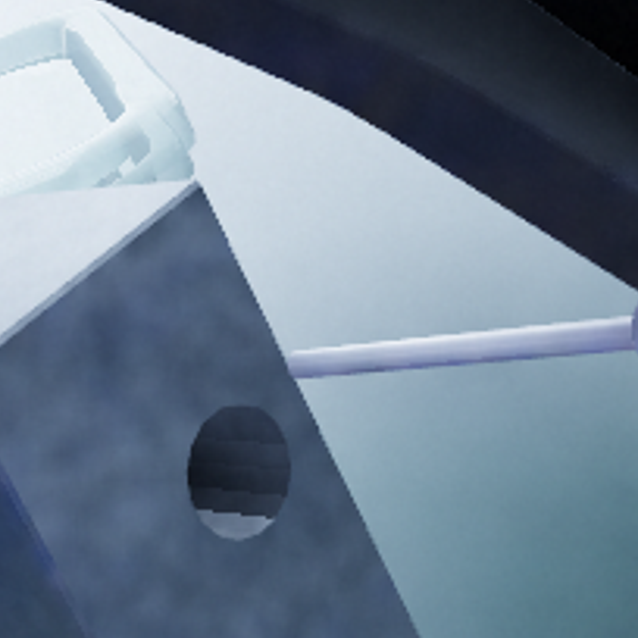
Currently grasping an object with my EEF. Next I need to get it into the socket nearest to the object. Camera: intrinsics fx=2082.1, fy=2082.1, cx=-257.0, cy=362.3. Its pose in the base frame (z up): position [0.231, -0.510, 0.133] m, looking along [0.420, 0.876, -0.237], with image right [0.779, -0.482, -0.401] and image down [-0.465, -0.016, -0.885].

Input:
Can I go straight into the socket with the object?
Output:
Not yet. Tilt the object's rear end 4° toward the bottom of the picture and 3° away from the viewer, pivoting on its leading end. Move the object 9 mm toward the bottom of the picture and 2 mm away from the viewer. Then guide it straight in.
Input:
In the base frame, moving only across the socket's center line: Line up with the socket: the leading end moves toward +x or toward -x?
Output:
-x
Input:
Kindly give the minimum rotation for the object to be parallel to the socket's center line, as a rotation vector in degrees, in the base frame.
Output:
[5, 0, 1]
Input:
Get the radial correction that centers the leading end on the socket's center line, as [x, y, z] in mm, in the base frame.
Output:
[-2.6, 0.0, -9.1]
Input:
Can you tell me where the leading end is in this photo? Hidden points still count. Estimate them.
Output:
(295, 365)
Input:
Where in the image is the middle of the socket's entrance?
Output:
(239, 471)
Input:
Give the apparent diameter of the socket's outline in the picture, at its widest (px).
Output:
137
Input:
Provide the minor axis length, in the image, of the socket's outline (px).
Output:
103
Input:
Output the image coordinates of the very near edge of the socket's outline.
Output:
(186, 469)
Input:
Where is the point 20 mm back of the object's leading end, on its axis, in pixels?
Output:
(476, 349)
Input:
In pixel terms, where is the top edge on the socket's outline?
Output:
(243, 402)
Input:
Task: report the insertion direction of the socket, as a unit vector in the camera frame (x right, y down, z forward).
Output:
[-0.48, -0.02, 0.88]
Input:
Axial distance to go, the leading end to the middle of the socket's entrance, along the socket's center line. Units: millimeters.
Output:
9 mm
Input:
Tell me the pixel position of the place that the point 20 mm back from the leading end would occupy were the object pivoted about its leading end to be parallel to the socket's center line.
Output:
(488, 370)
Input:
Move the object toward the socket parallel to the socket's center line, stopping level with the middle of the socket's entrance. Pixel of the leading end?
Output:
(224, 363)
